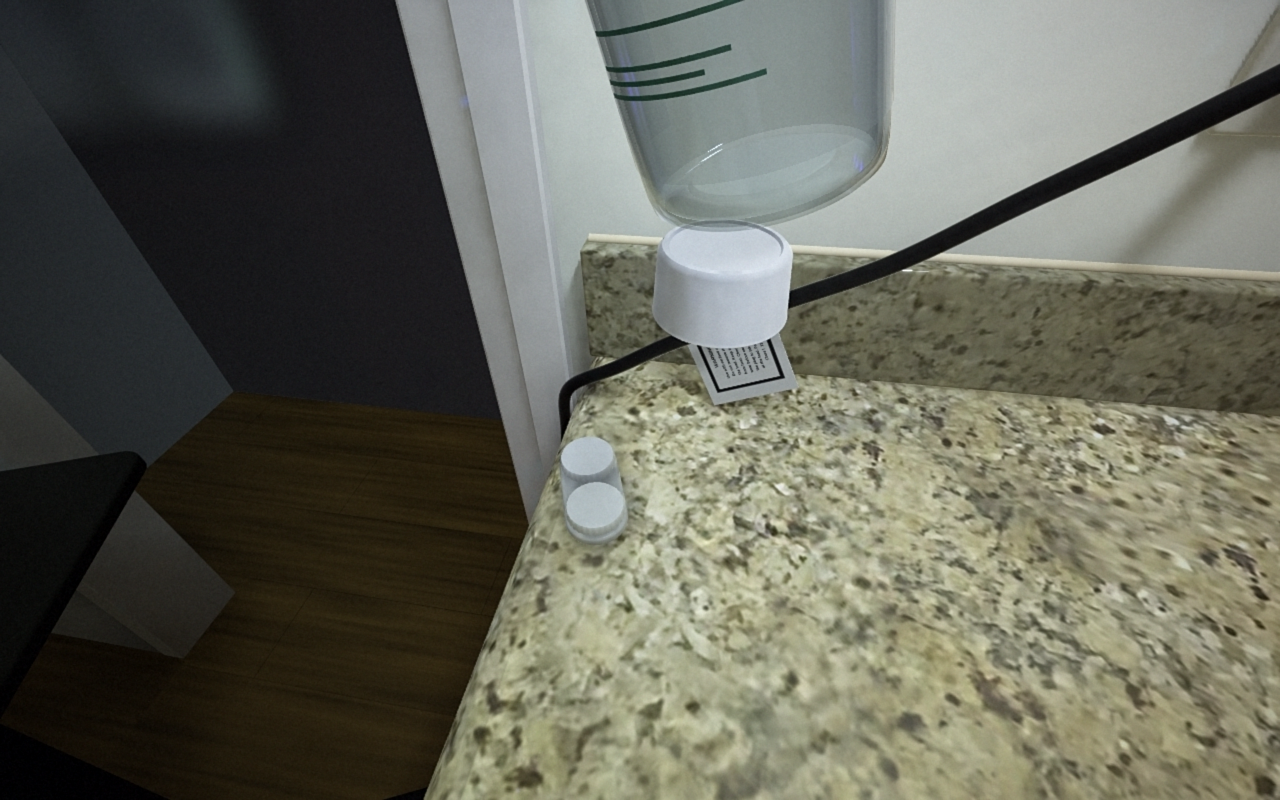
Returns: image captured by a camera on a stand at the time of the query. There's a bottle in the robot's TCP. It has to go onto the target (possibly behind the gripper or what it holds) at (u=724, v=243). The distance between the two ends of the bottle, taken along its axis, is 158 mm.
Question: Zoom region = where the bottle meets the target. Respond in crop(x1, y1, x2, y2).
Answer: crop(610, 0, 1000, 390)
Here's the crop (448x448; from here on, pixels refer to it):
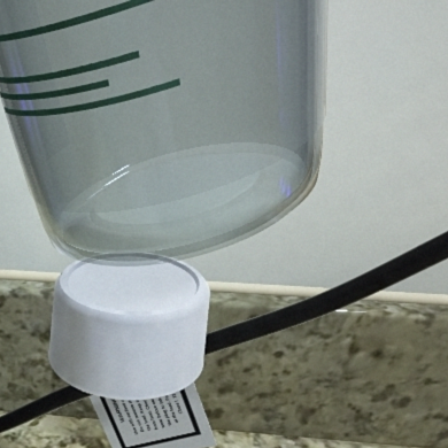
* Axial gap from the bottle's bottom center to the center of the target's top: 14.4 mm
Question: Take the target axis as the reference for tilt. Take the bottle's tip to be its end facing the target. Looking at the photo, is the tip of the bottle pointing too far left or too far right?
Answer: It's pointing too far right.
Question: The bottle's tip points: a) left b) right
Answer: b
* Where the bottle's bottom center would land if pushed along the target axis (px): (167, 270)
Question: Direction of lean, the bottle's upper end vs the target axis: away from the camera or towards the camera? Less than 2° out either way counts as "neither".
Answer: Towards
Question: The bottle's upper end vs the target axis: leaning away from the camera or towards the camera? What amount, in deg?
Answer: 3° towards
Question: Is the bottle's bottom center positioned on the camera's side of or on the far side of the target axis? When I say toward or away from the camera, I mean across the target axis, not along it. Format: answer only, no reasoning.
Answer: Far side
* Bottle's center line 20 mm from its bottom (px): (160, 101)
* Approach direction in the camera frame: [0.02, 0.75, 0.66]
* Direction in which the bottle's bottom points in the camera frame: [0.29, 0.72, 0.64]
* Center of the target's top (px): (132, 279)
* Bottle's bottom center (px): (175, 204)
